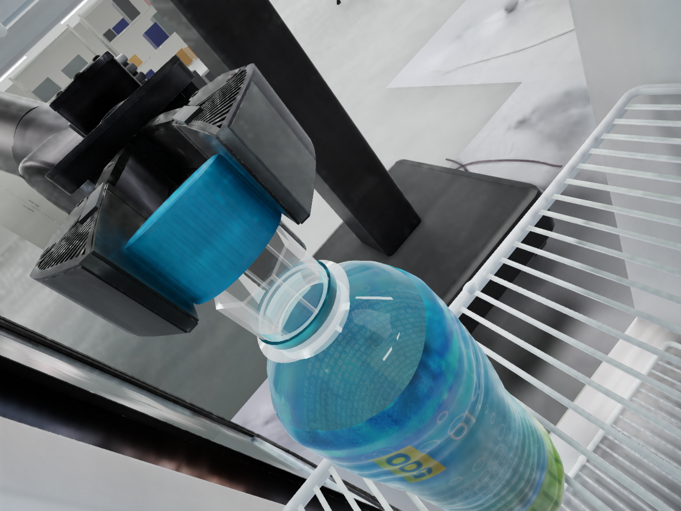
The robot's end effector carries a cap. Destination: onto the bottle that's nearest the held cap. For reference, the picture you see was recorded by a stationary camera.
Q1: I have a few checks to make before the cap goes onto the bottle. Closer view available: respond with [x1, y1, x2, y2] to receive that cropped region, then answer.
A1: [110, 170, 320, 380]
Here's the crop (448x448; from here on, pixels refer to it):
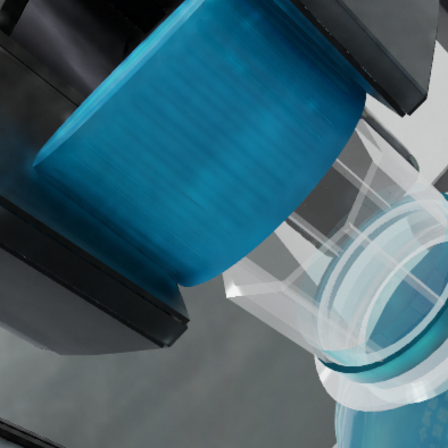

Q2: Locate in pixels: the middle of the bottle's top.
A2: (296, 204)

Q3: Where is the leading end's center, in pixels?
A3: (271, 179)

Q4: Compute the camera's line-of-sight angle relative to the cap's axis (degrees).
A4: 76°

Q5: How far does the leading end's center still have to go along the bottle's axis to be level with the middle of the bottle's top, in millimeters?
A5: 2.8 mm

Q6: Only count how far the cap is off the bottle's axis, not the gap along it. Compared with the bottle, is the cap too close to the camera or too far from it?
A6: Too far

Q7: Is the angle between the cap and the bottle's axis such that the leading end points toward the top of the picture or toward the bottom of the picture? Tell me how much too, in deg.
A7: down, 2°

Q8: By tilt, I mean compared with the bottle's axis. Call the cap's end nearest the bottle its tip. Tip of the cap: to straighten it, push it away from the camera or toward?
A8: Away

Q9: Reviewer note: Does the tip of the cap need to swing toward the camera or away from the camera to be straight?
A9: The tip needs to swing 11° away from the camera.
